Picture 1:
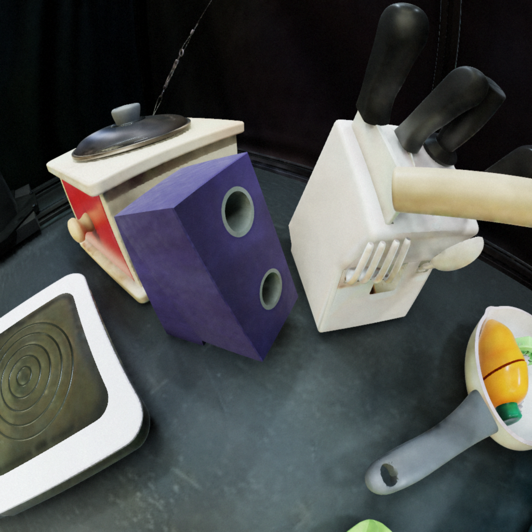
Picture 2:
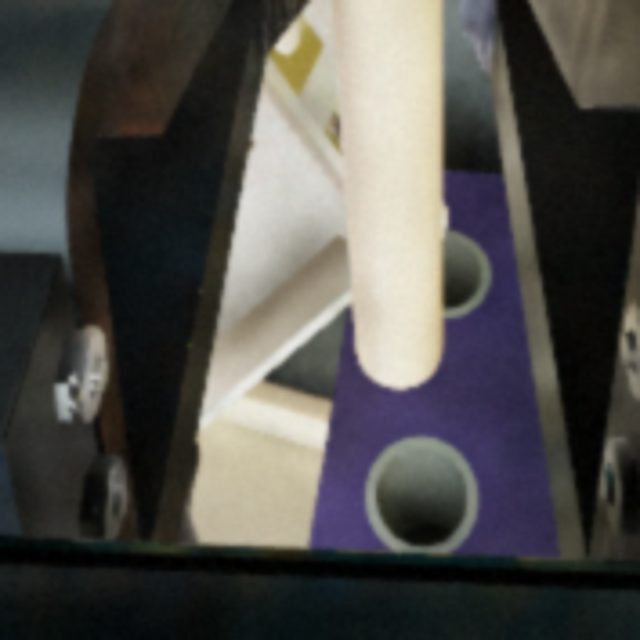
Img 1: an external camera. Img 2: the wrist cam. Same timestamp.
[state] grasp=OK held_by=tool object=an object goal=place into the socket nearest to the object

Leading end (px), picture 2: [399, 348]
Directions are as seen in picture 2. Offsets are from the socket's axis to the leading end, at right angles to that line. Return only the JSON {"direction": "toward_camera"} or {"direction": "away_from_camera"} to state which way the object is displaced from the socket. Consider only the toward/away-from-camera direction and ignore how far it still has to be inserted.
{"direction": "toward_camera"}
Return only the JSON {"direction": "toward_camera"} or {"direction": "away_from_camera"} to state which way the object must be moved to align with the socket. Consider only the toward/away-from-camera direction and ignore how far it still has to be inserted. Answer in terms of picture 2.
{"direction": "away_from_camera"}
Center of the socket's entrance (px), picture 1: [239, 211]
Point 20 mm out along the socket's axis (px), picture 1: [277, 209]
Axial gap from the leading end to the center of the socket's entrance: 6.6 cm
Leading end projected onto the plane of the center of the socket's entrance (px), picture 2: [422, 540]
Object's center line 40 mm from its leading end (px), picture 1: [513, 199]
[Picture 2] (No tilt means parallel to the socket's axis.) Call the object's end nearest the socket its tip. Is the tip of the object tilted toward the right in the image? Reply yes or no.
no
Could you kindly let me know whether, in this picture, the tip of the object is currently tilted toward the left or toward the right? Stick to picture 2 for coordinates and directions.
The tip is tilted toward the left.
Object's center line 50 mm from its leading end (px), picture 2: [388, 150]
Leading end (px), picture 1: [393, 189]
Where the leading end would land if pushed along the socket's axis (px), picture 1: [231, 197]
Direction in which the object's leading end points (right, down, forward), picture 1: [-0.82, -0.11, 0.56]
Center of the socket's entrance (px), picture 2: [421, 495]
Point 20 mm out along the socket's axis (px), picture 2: [415, 443]
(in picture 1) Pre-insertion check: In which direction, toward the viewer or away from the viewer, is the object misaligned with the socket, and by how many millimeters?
Toward the viewer, 5 mm
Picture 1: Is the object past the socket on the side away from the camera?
No
